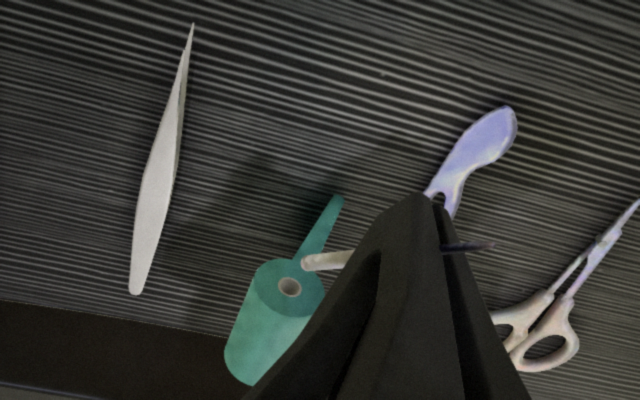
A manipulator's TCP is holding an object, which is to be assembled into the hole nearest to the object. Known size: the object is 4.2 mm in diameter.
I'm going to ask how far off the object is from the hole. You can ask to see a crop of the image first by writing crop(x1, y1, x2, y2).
crop(220, 160, 380, 320)
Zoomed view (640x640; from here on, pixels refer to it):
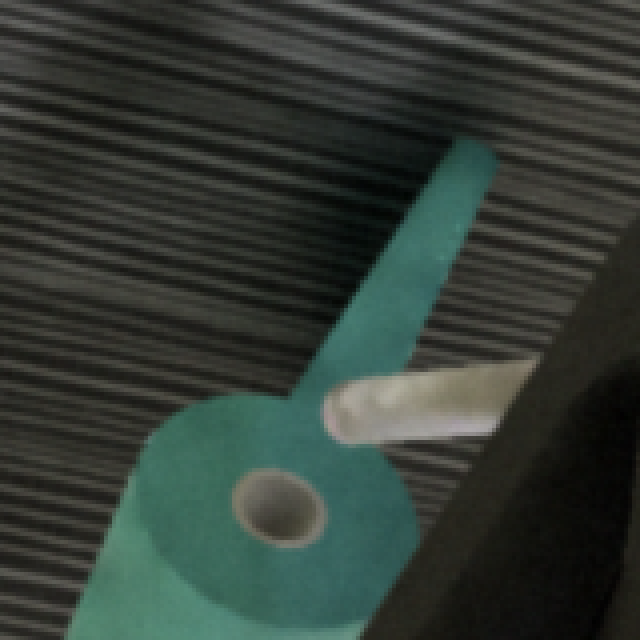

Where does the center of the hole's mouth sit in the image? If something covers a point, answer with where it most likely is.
[279, 507]

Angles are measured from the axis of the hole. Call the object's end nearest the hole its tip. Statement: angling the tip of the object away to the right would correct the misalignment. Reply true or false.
true

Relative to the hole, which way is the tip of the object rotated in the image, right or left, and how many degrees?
Left, 21.3 degrees

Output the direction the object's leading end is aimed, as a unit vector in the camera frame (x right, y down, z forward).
[-0.44, 0.13, 0.89]

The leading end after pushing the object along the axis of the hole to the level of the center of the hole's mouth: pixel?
[306, 500]

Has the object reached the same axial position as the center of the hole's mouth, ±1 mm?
no

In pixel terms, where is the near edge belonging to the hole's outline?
[266, 535]

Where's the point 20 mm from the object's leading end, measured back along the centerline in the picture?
[492, 398]

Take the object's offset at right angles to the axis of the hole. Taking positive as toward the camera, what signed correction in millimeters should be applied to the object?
+2 mm

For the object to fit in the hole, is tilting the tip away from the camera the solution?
No

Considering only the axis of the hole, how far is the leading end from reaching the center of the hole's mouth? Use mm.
9 mm

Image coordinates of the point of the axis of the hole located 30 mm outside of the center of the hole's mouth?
[421, 202]

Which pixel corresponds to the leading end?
[348, 412]
